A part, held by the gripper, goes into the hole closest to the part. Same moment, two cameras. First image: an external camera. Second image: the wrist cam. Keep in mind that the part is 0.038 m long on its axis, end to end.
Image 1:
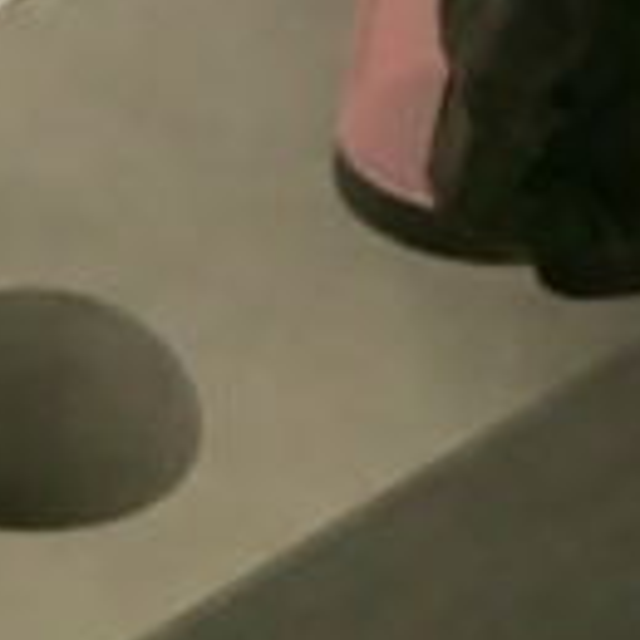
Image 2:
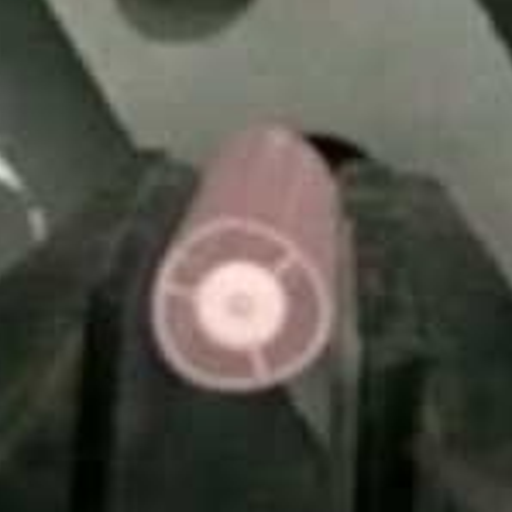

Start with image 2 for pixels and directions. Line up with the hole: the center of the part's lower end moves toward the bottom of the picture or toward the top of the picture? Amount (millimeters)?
3.0 mm down
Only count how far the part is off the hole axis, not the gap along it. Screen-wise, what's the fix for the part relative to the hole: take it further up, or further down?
Take it further down on the screen.
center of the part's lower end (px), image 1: x=469, y=132
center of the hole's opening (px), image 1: x=485, y=168
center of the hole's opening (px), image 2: x=323, y=207
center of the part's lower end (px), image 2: x=268, y=190
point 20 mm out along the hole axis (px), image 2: x=317, y=259
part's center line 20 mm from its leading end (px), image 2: x=255, y=243
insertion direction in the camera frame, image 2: [0.00, -0.16, 0.99]
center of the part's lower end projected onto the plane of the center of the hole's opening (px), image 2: x=272, y=177
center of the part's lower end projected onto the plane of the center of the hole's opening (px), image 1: x=448, y=241
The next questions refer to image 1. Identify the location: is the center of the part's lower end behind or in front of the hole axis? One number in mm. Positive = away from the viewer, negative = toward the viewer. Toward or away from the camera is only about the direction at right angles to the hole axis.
-5.6
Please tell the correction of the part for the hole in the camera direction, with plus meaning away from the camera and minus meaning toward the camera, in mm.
+5.6 mm
